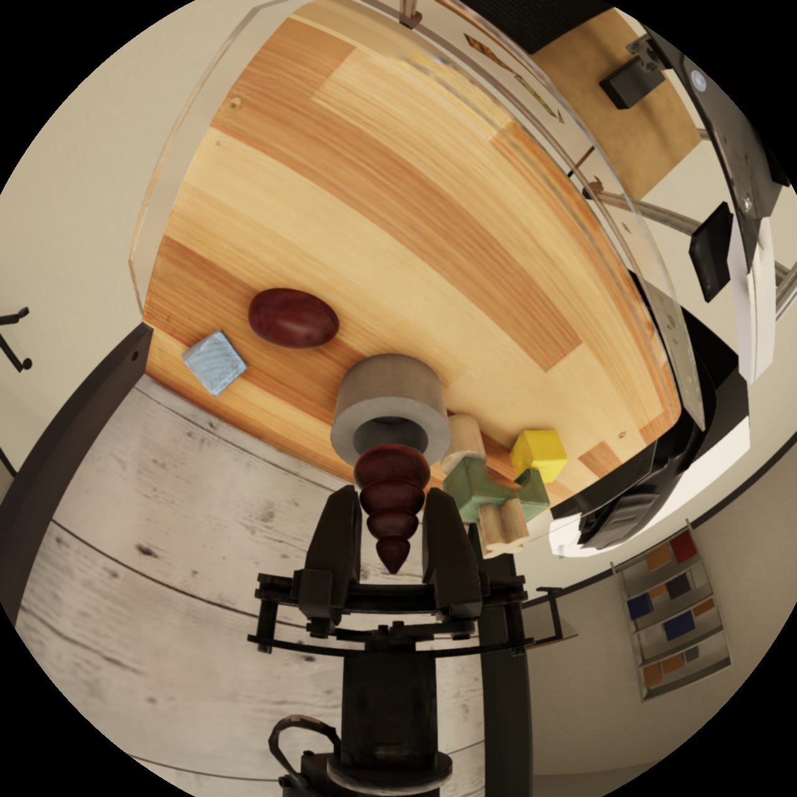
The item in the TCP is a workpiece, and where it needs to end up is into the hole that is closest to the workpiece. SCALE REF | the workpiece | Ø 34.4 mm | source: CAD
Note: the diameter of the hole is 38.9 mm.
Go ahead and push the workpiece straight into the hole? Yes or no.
No. Tilt the workpiece's rear end 4° toward the camera, pivoting on its leading end. Move the workpiece 7 mm away from the camera. Then guide it straight in.
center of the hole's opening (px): (390,443)
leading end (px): (391,460)
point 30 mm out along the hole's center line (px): (390,493)
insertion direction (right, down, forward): [-0.01, -0.66, 0.75]
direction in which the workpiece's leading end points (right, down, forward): [-0.02, -0.71, 0.70]
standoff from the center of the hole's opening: 17 mm
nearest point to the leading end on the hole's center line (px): (390,469)
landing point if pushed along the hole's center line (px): (391,433)
